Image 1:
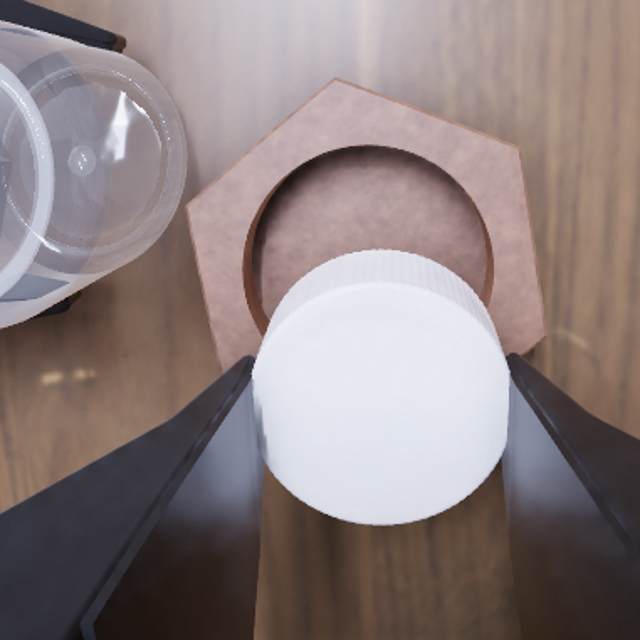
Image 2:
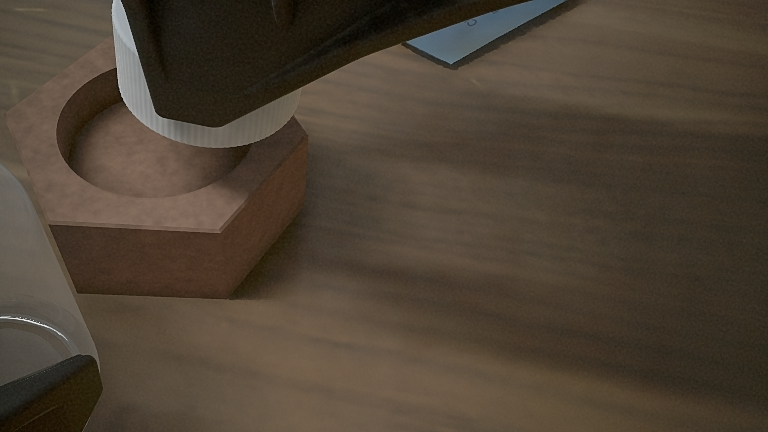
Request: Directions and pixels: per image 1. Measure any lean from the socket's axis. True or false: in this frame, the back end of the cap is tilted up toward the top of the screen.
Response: False

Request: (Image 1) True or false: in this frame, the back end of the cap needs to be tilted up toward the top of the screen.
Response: True

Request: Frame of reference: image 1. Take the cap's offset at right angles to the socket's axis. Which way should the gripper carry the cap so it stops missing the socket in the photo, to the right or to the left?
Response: It should carry it to the left.

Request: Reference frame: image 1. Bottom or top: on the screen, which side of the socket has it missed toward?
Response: bottom
